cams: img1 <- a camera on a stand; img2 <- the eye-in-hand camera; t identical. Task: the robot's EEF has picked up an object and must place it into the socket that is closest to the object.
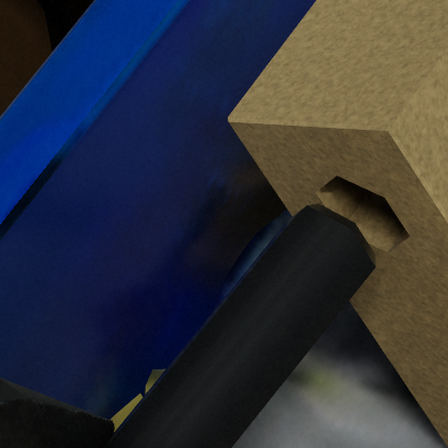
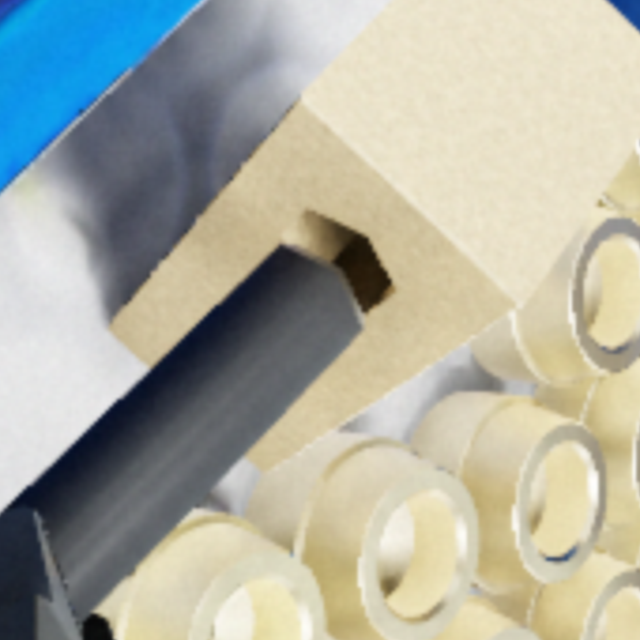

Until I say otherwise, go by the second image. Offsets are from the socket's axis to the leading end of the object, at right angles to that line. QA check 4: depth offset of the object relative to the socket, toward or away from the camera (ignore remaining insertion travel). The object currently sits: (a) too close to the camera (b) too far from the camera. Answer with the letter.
a
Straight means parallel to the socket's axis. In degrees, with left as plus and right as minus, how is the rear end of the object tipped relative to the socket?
+4°
